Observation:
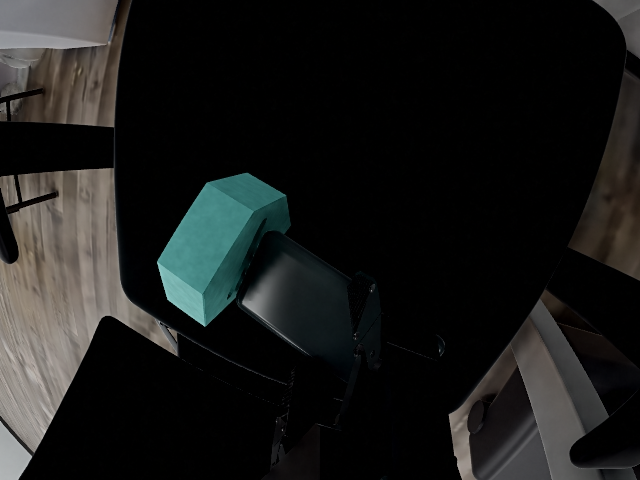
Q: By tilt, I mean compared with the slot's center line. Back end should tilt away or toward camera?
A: away
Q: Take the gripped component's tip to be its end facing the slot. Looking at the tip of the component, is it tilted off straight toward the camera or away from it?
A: Away
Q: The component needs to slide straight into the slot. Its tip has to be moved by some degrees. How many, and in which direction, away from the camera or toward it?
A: 7.0 degrees, toward the camera.
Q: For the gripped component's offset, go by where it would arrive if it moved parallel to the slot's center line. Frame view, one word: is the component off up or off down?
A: down
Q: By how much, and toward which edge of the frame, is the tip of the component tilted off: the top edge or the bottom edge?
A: 3.2° toward the top edge
